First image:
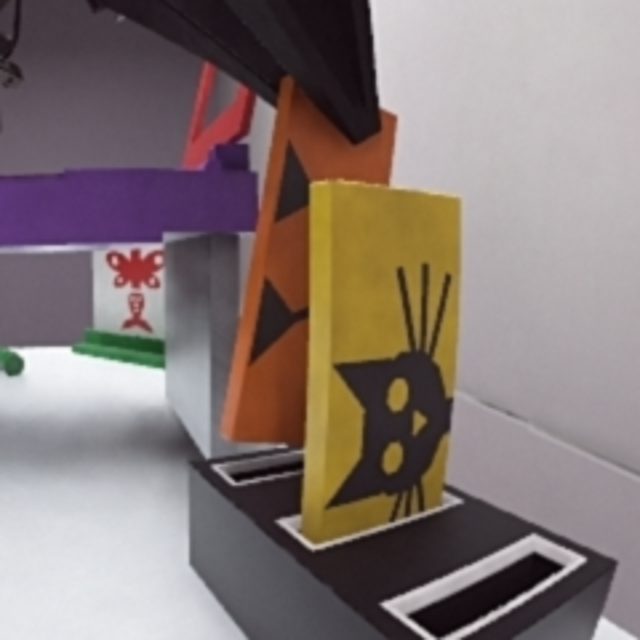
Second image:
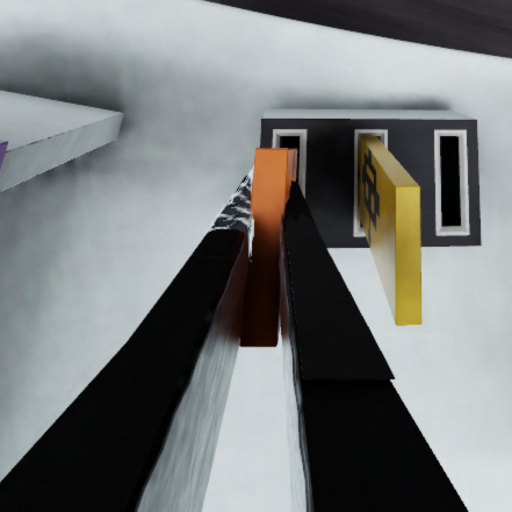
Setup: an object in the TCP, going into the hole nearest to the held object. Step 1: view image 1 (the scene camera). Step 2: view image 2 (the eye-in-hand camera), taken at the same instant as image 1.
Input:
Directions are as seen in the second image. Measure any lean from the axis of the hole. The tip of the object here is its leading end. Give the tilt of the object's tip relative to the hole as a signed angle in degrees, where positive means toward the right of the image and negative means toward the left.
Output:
+2°
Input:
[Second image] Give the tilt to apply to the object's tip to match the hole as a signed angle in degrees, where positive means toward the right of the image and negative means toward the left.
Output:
-2°
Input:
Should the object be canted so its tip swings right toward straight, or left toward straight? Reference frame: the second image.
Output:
Left
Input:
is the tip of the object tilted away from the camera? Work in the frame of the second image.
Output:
yes
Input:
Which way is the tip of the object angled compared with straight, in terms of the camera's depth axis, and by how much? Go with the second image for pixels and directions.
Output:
Away from the camera, 11°
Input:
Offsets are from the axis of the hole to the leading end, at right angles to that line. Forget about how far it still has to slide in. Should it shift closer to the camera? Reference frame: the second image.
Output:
Yes
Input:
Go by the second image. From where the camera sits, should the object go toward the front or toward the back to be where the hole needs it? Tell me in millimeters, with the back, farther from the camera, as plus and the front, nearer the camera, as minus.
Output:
-3.1 mm
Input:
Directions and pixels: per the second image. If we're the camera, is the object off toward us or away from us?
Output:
away from us
